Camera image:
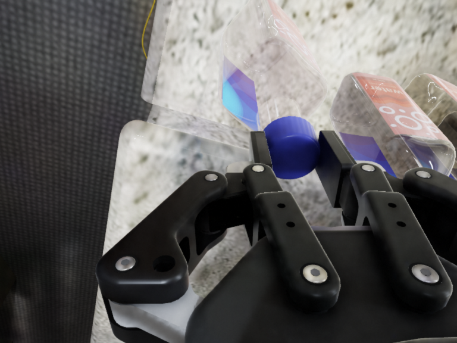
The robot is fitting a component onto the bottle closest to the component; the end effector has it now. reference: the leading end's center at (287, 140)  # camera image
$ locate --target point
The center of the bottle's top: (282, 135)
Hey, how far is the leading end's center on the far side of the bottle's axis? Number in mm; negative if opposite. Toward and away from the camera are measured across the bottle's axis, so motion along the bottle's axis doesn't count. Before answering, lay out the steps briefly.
Leading end at (287, 140), bottle at (282, 135)
Gap along the axis ≈ 2.8 mm
Pushed straight on, it lands at (286, 137)
Its miss has a component of 3.1 px away from the camera
Scale that way ≈ 1.47 px/mm
Offset = 3.1 / 1.47 = 2.1 mm
So: 2.1
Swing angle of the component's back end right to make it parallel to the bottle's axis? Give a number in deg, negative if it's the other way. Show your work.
Leading end at (287, 140)
10 mm back along its center line: (290, 151)
If it were straight, that would be at (290, 151)
The difference has a component of 0.1 px left
At about 1.93 px/mm, that's 0.1 / 1.93 = 0.1 mm
Its back end leans asin(0.1 / 10) = 1° that way, so its leading end points right
So: 1
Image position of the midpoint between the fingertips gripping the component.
(290, 148)
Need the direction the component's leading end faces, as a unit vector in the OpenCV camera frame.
[0.00, -0.64, 0.77]
